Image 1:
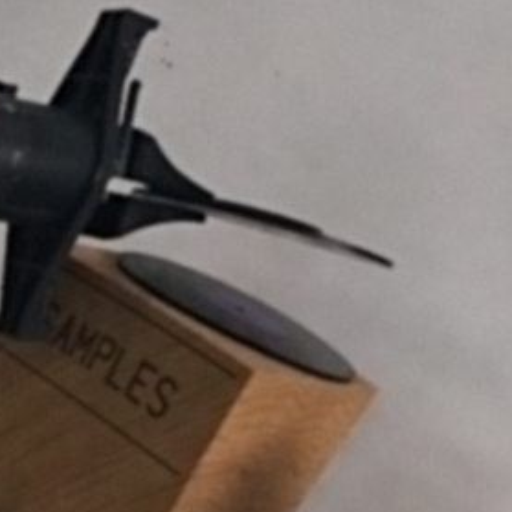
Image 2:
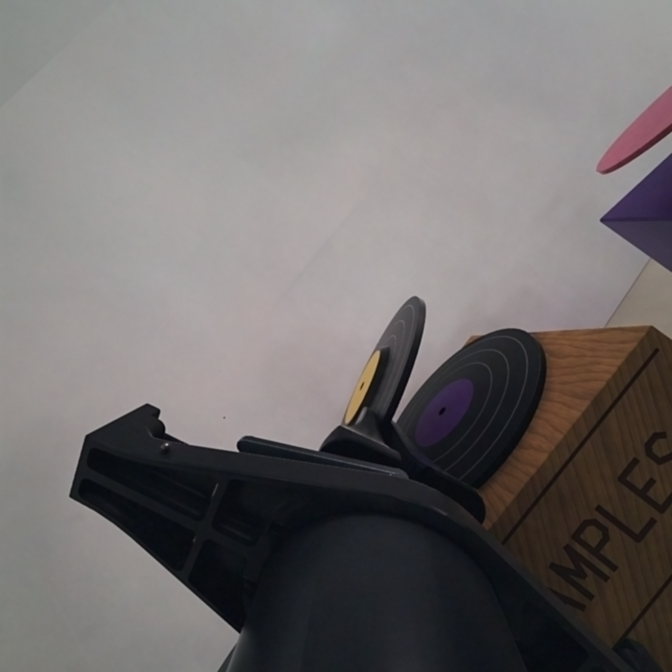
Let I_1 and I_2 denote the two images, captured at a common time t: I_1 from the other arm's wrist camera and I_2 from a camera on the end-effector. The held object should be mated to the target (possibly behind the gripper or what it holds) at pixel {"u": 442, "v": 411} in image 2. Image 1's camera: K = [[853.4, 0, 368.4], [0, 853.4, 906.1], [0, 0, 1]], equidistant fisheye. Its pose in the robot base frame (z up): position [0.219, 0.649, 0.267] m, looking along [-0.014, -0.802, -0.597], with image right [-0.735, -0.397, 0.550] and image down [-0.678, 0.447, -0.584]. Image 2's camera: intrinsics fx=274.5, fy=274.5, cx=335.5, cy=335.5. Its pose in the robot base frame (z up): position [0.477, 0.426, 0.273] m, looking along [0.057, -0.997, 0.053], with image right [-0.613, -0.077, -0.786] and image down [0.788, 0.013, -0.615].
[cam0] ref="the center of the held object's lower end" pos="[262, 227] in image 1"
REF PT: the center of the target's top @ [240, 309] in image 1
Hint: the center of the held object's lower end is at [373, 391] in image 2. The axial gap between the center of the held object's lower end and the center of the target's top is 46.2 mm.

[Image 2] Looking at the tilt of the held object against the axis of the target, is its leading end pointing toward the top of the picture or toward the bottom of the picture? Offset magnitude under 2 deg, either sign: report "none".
up
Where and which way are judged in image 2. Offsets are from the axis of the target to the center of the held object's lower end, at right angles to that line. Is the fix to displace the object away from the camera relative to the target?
No
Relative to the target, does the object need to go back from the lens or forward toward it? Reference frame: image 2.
Forward toward the lens, 5.4 mm.
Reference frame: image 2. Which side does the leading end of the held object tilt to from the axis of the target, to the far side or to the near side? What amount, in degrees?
far side, 1.3 deg
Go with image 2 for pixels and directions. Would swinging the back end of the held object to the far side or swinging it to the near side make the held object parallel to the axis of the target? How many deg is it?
far side, 1.3 deg
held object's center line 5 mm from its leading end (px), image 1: [265, 219]
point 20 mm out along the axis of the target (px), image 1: [259, 280]
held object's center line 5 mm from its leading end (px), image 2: [366, 388]
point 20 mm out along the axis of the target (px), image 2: [419, 393]
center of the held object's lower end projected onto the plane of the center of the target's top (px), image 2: [423, 430]
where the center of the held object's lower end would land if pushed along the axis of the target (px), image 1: [219, 294]
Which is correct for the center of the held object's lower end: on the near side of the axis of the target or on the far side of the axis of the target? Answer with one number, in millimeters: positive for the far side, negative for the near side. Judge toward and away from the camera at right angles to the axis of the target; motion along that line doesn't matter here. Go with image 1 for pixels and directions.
13.9
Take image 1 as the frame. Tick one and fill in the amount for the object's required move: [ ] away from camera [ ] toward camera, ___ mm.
Toward camera, 13.9 mm
